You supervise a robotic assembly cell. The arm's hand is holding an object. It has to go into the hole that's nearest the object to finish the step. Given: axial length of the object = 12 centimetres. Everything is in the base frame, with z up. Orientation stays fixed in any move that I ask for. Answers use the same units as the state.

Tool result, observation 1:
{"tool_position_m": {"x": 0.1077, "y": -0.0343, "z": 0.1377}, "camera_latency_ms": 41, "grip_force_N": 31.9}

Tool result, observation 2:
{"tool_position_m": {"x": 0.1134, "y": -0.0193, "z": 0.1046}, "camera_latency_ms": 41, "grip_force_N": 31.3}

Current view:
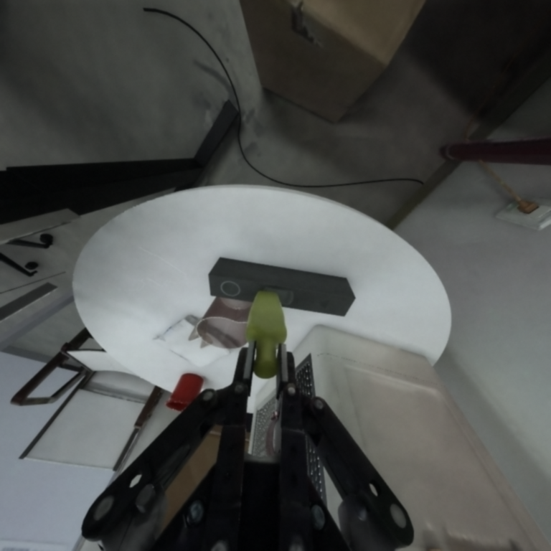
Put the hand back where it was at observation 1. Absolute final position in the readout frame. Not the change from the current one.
{"x": 0.1077, "y": -0.0343, "z": 0.1377}
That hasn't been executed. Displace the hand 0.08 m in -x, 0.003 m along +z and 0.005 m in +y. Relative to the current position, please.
{"x": -0.0800, "y": 0.0050, "z": 0.0030}
